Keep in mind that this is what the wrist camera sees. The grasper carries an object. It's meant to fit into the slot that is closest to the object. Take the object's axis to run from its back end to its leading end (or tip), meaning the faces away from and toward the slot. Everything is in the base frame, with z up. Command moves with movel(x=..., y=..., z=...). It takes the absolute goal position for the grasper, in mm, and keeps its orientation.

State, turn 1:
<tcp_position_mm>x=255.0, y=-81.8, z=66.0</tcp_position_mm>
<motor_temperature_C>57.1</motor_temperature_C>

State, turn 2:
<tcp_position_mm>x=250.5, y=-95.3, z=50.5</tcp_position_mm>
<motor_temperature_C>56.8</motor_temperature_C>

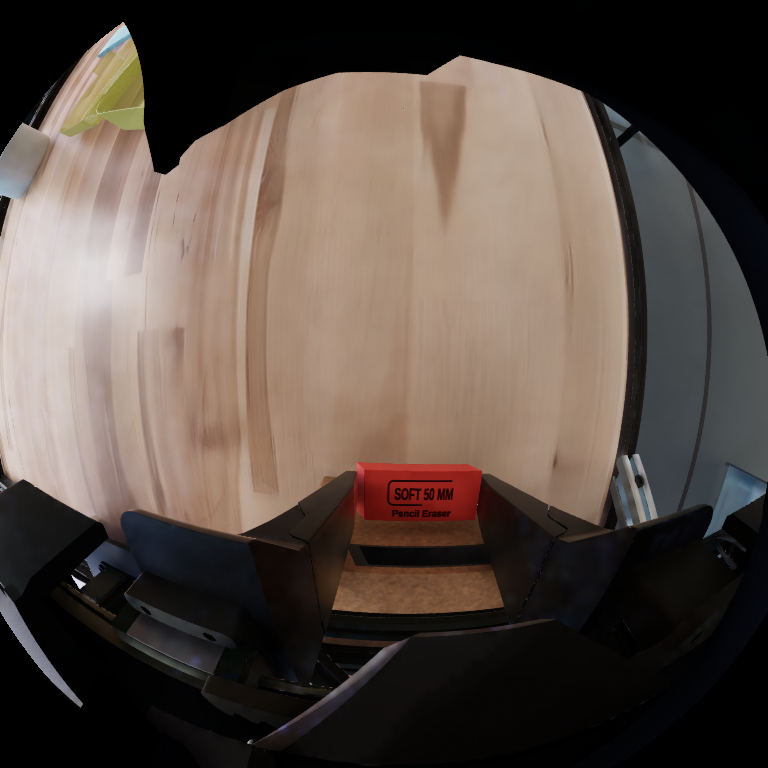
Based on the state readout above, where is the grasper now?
x=250.5, y=-95.3, z=50.5
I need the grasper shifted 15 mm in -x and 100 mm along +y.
movel(x=235.5, y=4.7, z=50.5)
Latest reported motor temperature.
56.8 C
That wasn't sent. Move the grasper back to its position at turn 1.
movel(x=255.0, y=-81.8, z=66.0)
